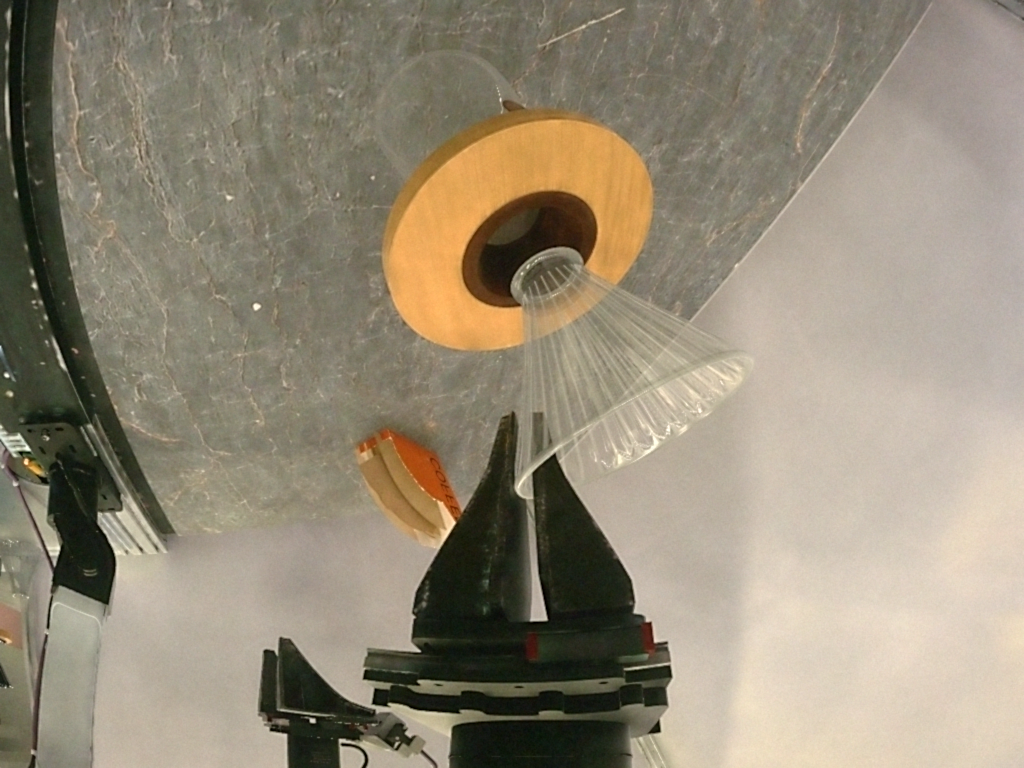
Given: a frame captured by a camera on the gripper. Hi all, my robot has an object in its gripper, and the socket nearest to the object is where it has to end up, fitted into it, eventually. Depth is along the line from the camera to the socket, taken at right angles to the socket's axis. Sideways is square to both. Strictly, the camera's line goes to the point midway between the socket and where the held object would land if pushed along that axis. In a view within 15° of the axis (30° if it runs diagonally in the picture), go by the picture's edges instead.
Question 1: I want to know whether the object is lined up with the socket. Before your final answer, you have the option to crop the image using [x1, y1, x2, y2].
[330, 90, 740, 500]
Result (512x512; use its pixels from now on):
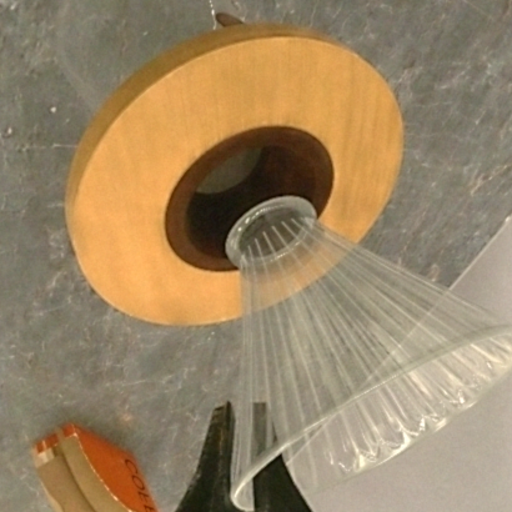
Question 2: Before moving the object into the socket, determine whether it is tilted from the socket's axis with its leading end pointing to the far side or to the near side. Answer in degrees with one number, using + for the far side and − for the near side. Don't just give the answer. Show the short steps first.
If it were straight, the object would be seen about 50° from end-on
It's seen about 55° from end-on
Its back end leans 55 - 50 = 5° to the far side, so its leading end points to the near side
Answer: -5
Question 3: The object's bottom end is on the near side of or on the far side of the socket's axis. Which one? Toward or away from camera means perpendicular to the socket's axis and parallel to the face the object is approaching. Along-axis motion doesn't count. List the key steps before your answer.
Leading end at [270, 231], socket at [253, 205]
Gap along the axis ≈ 4.3 mm
Pushed straight in, it lands at [264, 223]
Its miss has a component of 21.3 px to the far side
Scale that way ≈ 1.95 px/mm
Offset = 21.3 / 1.95 = 10.9 mm
Answer: Far side
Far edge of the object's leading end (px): [284, 253]
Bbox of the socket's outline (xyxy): [187, 146, 314, 257]
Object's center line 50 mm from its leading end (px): [341, 349]
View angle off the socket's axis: 47°
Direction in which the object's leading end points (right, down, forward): [-0.39, -0.82, 0.42]
